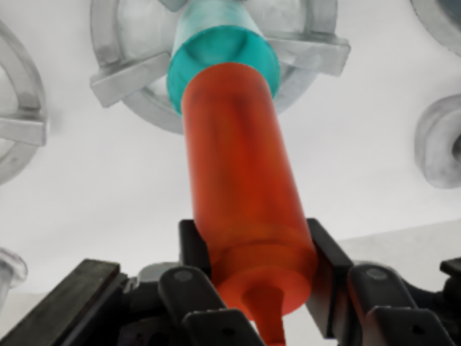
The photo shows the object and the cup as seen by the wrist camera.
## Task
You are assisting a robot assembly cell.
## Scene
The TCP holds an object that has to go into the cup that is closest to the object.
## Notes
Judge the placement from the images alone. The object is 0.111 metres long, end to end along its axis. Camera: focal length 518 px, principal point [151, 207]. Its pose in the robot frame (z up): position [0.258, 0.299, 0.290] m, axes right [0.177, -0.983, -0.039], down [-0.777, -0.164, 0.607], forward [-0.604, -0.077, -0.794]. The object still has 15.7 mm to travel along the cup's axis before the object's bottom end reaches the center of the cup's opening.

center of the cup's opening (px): [223, 82]
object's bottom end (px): [225, 100]
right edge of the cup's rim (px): [278, 71]
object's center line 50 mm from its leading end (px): [241, 184]
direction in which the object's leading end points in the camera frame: [-0.01, -0.71, 0.70]
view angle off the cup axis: 24.4 deg
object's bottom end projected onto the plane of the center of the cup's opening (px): [222, 84]
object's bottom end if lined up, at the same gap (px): [225, 99]
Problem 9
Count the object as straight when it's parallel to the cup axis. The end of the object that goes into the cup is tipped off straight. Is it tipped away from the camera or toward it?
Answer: toward
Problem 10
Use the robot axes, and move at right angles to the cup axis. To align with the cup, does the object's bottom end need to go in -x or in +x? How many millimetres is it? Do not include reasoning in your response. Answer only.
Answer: +x, 1 mm
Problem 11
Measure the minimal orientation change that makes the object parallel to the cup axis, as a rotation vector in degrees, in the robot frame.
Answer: [-4, 7, 0]
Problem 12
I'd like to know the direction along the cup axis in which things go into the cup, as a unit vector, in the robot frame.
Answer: [0.00, 0.00, -1.00]
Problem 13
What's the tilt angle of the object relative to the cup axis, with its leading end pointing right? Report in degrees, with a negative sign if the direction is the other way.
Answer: -1.0
